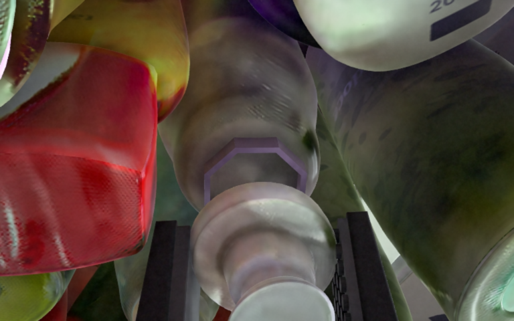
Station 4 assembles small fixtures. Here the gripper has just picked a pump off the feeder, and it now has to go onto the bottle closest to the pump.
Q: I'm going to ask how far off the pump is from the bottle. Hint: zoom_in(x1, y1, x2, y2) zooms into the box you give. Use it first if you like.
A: zoom_in(150, 61, 410, 321)
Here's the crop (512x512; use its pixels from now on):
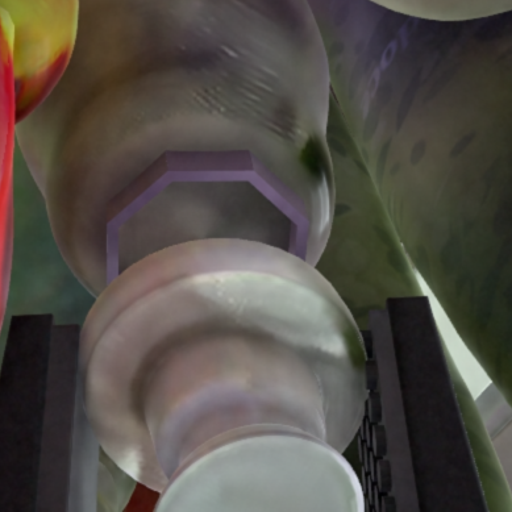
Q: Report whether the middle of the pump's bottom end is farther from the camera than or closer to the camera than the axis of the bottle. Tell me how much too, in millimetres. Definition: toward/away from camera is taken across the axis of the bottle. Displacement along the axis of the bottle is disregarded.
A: 1.6 mm farther
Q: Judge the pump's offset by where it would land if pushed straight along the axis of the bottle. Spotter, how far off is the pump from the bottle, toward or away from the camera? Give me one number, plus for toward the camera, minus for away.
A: -1.6 mm
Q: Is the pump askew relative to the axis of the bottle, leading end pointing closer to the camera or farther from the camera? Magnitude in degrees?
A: 2° farther
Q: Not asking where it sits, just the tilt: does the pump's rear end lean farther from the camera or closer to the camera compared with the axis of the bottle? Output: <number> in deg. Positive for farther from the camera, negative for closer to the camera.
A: -2
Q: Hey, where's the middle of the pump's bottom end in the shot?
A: (216, 354)
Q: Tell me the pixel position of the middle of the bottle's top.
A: (207, 258)
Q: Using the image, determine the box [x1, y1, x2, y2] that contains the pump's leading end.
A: [76, 234, 353, 462]
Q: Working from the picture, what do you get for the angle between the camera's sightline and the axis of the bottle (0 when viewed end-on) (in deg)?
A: 34
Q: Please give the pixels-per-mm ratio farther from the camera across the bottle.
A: 6.8
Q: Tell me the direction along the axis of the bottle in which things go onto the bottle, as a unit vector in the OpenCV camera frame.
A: [-0.08, -0.51, 0.86]
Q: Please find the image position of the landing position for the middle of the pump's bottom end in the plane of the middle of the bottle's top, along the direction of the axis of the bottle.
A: (205, 269)
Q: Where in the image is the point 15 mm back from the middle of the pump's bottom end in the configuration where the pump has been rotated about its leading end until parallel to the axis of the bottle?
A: (229, 446)
